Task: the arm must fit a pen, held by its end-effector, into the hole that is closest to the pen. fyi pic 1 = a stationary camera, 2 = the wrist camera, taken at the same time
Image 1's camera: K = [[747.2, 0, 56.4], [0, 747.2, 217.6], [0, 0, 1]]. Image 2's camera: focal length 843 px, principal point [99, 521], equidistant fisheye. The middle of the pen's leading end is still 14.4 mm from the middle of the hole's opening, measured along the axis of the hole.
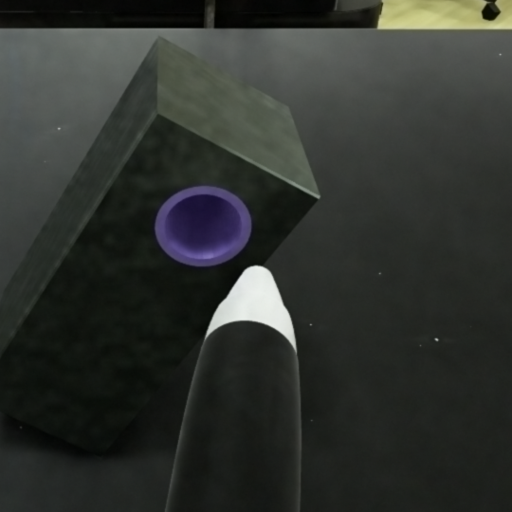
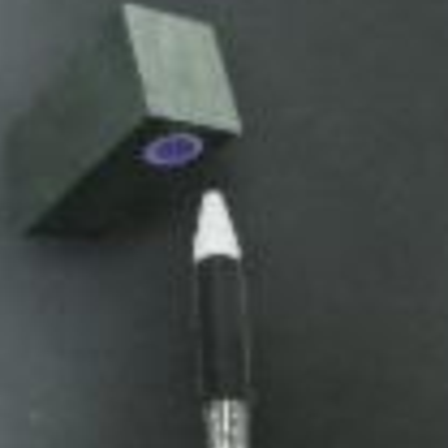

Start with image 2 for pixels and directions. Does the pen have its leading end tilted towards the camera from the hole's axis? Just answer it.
no
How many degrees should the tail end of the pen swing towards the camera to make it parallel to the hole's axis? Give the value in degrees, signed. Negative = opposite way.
-8
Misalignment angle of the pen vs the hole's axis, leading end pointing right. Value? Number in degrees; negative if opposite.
8
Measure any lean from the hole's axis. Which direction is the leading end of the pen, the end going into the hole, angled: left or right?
right
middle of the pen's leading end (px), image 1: [257, 278]
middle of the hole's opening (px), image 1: [202, 227]
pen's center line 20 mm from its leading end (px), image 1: [247, 367]
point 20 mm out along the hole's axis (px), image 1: [209, 310]
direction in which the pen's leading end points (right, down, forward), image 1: [0.28, -0.42, 0.86]
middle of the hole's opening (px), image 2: [173, 150]
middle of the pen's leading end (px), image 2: [212, 195]
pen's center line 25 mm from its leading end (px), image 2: [219, 288]
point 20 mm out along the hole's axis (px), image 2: [190, 221]
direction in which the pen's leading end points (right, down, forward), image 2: [-0.01, -0.98, 0.17]
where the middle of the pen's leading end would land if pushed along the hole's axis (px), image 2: [199, 144]
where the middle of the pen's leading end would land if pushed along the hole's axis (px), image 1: [247, 221]
